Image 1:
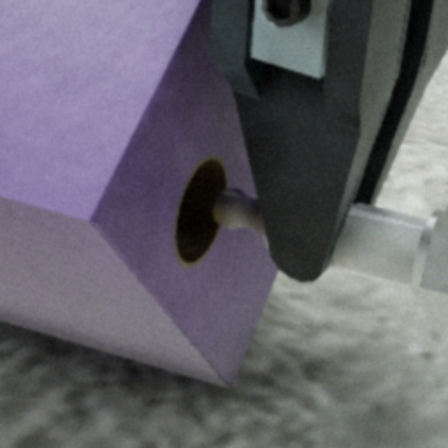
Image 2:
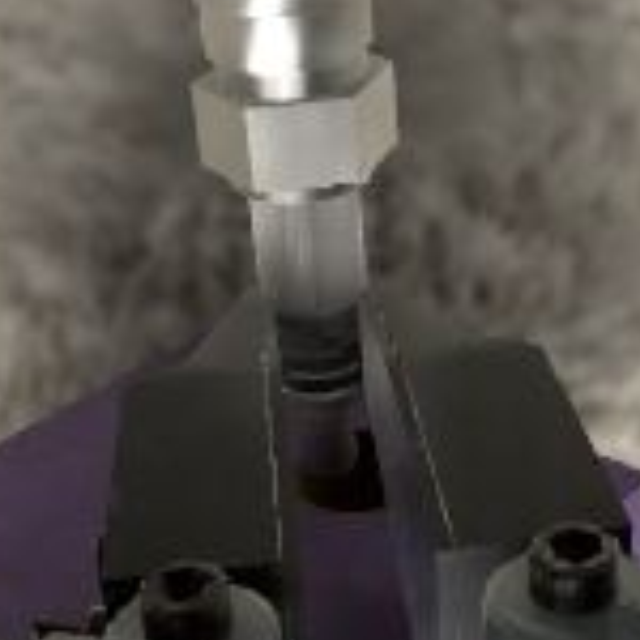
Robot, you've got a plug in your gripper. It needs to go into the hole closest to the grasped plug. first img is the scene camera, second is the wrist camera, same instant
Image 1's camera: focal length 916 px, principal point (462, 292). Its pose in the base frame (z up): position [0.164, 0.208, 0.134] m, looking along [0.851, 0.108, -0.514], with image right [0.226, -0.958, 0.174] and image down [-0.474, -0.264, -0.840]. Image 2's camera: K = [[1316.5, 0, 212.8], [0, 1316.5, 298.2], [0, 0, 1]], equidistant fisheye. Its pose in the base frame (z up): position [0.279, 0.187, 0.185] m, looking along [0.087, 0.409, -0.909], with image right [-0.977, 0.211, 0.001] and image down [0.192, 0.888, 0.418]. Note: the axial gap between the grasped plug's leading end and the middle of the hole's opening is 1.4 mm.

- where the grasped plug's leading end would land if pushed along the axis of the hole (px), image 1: (214, 203)
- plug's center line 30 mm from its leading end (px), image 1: (403, 249)
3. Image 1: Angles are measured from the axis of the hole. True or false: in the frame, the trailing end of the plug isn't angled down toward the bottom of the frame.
True
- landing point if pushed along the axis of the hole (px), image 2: (331, 473)
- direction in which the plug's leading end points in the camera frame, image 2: [0.12, 0.86, 0.49]
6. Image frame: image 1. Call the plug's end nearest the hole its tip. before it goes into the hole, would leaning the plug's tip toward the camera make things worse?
no
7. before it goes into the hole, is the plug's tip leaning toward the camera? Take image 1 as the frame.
no
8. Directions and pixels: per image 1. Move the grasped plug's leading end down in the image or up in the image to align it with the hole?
down
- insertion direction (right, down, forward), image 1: [-0.96, -0.26, 0.11]
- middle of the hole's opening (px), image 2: (368, 468)
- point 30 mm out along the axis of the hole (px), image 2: (319, 210)
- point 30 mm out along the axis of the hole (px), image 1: (391, 263)
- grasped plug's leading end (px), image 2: (329, 462)
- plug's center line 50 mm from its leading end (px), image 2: (285, 9)
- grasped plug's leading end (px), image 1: (222, 206)
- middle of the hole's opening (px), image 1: (202, 211)
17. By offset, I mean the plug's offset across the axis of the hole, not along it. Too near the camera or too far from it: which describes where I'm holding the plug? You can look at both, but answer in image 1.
Too far from it.
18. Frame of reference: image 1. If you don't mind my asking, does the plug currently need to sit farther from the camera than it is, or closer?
closer
